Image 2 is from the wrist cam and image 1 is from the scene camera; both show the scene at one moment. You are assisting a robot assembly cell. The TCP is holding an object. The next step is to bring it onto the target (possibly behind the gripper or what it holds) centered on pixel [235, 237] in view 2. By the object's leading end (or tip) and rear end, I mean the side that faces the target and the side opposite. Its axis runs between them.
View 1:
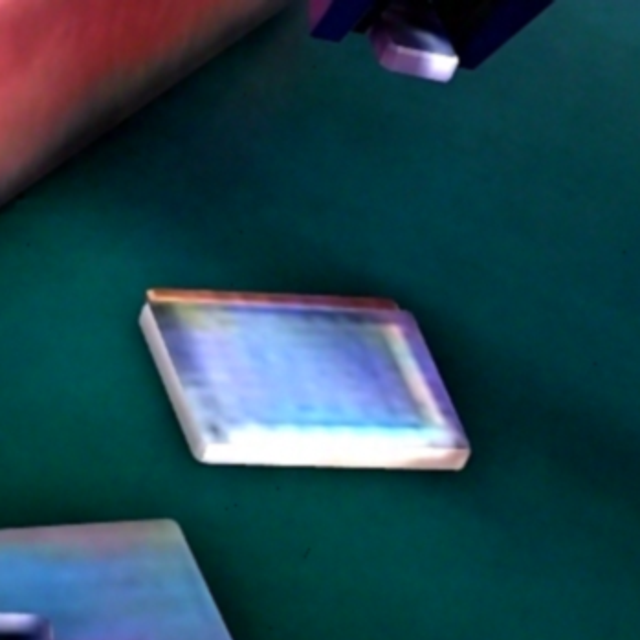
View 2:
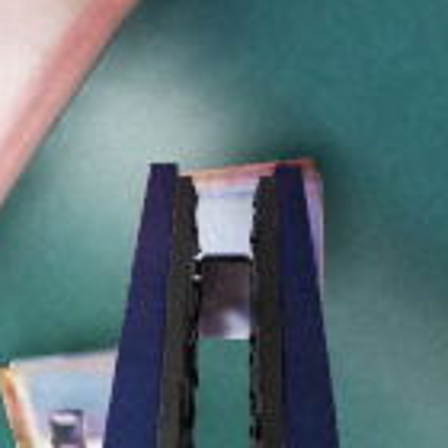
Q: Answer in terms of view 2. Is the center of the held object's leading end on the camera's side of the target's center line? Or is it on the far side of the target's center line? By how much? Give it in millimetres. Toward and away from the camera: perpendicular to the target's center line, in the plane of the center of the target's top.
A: 4.6 mm to the camera's side
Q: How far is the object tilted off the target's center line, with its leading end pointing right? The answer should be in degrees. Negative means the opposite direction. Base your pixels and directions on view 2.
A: 0
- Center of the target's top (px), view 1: (310, 361)
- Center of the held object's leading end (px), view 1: (403, 43)
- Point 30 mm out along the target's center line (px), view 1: (388, 169)
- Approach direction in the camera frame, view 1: [-0.35, 0.73, 0.59]
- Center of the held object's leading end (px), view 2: (225, 293)
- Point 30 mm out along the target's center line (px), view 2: (236, 288)
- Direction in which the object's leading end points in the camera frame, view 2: [0.01, -0.29, 0.96]
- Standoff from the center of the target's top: 43.7 mm
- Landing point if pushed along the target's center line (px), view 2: (227, 217)
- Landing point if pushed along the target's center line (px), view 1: (288, 336)
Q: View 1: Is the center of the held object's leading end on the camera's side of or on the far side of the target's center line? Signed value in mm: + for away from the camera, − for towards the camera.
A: 3.3
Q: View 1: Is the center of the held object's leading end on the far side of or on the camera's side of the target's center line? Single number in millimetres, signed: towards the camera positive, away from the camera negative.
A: -3.3
